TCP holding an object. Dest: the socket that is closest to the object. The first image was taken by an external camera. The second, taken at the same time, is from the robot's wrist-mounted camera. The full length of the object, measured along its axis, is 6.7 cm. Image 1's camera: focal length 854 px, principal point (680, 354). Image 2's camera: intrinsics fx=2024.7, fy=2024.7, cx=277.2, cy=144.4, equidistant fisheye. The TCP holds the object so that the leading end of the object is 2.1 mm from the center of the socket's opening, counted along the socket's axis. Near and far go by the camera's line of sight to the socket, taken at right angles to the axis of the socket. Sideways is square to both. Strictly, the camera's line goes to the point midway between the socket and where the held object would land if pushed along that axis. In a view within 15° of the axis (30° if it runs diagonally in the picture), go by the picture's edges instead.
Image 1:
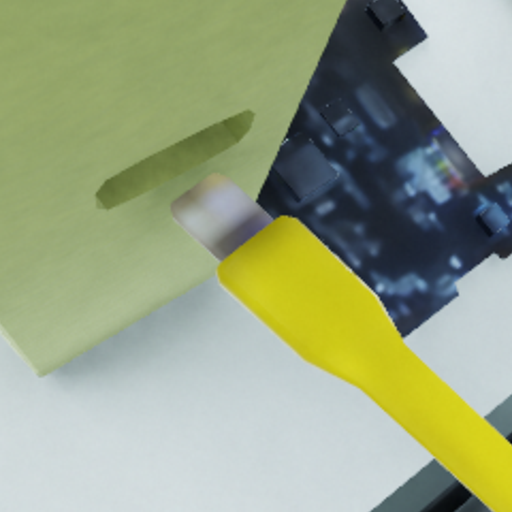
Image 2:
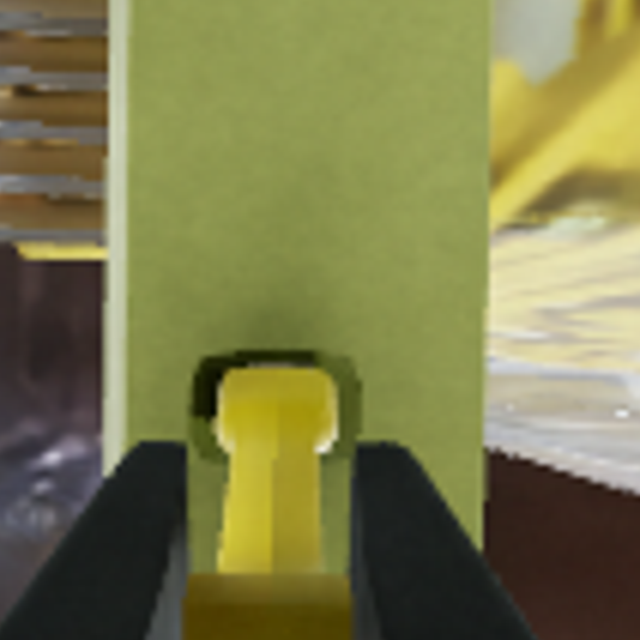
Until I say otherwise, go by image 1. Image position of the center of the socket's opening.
(177, 159)

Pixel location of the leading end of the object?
(192, 189)

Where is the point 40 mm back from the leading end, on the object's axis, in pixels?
(497, 473)

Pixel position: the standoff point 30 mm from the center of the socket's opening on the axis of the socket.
(386, 417)

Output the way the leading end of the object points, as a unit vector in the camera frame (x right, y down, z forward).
[-0.68, -0.70, -0.21]

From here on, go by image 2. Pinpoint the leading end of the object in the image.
(278, 373)

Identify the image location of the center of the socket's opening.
(276, 408)

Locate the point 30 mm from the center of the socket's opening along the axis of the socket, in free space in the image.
(324, 465)

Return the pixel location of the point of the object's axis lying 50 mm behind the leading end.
(271, 544)

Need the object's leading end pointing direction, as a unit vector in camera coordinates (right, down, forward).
[0.01, -0.11, 0.99]

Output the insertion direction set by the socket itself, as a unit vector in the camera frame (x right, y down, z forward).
[-0.12, -0.01, 0.99]

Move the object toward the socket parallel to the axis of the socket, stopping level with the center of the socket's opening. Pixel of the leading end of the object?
(275, 370)

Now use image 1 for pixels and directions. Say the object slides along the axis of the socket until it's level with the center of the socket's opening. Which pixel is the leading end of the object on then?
(177, 170)

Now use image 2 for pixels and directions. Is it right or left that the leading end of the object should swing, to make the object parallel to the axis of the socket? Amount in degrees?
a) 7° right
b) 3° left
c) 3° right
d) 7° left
d

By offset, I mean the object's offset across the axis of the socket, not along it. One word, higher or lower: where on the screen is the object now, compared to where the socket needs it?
higher

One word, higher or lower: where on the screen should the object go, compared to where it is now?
lower

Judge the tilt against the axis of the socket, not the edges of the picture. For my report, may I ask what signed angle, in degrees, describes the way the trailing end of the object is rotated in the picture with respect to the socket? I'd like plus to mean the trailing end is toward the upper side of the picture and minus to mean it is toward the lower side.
-5°

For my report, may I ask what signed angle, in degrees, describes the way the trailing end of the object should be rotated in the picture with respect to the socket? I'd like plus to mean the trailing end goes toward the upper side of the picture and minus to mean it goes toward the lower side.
+5°

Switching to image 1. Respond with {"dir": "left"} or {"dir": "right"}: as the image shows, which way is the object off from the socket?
{"dir": "left"}

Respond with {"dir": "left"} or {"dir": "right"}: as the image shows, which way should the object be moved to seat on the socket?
{"dir": "right"}
